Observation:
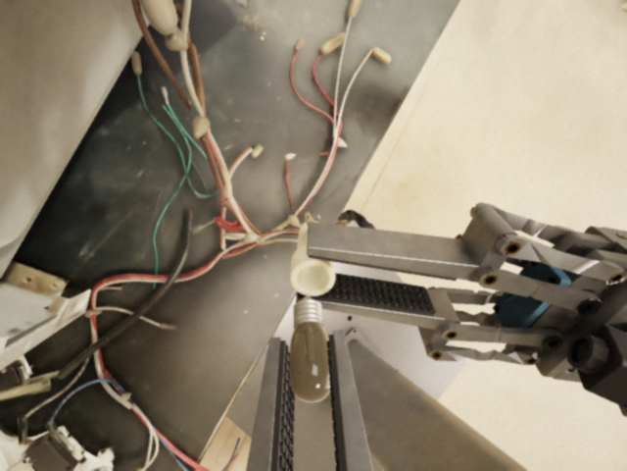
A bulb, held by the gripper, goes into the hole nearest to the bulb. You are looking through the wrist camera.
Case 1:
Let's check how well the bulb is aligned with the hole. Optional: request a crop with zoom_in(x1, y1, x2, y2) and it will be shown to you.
zoom_in(200, 220, 420, 440)
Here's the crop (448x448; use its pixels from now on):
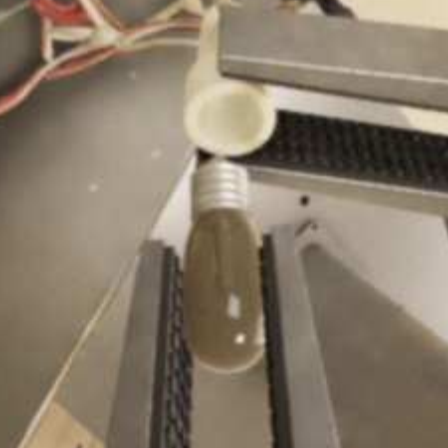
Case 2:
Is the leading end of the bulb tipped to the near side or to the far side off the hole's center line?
near side
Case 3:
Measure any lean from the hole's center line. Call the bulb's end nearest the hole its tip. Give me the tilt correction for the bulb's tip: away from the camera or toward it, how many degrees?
Away from the camera, 15°
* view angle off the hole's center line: 38°
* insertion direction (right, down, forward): [-0.02, -0.50, 0.86]
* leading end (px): (218, 159)
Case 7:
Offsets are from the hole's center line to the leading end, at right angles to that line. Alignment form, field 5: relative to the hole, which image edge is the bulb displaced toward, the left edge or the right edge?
Left edge
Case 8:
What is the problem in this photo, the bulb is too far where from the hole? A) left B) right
A
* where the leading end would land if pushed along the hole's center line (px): (218, 155)
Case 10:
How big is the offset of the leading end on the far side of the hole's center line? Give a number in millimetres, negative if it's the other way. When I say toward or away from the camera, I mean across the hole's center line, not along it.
10.0
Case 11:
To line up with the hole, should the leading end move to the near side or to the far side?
near side
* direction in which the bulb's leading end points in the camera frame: [-0.07, -0.71, 0.70]
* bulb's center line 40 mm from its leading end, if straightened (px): (217, 309)
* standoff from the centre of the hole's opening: 1.6 mm
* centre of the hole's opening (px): (229, 122)
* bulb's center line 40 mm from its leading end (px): (228, 338)
